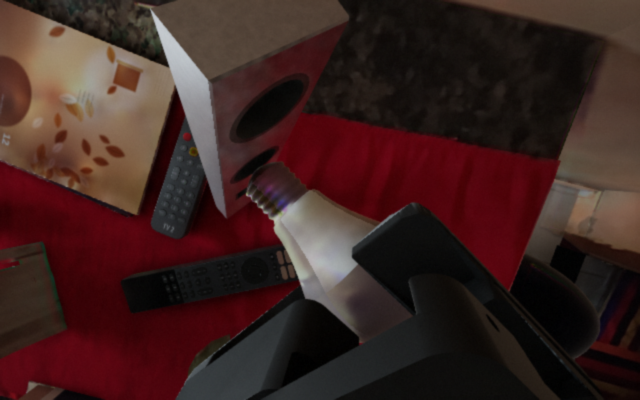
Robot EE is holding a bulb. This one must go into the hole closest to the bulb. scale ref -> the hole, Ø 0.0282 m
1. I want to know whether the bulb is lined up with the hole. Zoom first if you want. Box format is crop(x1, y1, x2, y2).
crop(120, 90, 360, 330)
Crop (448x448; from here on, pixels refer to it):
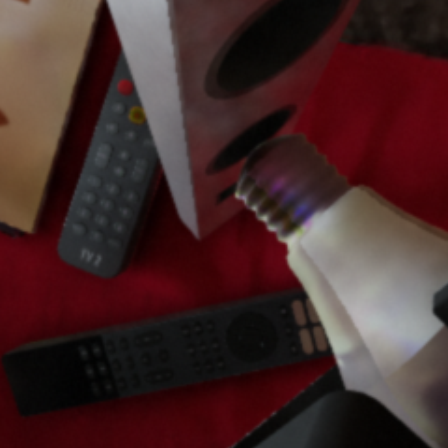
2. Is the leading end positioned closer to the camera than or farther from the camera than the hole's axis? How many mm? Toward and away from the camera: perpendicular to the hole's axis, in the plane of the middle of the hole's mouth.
Hard to tell from this view: probably between 10.0 mm closer and 1.0 mm farther. A closer look or another angle would help.
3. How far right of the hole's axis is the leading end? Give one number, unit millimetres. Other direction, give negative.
-0.9
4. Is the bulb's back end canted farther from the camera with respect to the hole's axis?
no
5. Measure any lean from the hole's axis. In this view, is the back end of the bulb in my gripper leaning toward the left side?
No
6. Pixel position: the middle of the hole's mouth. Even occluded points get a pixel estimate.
[252, 140]
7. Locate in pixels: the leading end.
[257, 151]
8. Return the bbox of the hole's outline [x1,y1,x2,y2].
[212, 109, 290, 169]
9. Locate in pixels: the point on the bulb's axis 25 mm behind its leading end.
[318, 213]
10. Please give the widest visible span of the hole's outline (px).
96
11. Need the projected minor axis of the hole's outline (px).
20
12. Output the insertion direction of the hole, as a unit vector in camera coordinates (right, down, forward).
[-0.62, -0.78, -0.07]
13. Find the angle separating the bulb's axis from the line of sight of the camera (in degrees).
73
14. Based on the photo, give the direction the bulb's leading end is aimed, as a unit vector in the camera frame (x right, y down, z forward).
[-0.70, -0.72, 0.03]
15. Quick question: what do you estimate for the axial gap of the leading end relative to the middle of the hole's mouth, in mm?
4.3
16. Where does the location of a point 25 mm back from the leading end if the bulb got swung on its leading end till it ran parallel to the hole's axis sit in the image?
[312, 219]
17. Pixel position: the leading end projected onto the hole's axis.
[262, 151]
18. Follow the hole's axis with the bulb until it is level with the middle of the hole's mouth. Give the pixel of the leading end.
[247, 139]
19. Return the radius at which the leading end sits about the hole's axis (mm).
4.8
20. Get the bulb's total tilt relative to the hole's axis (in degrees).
8
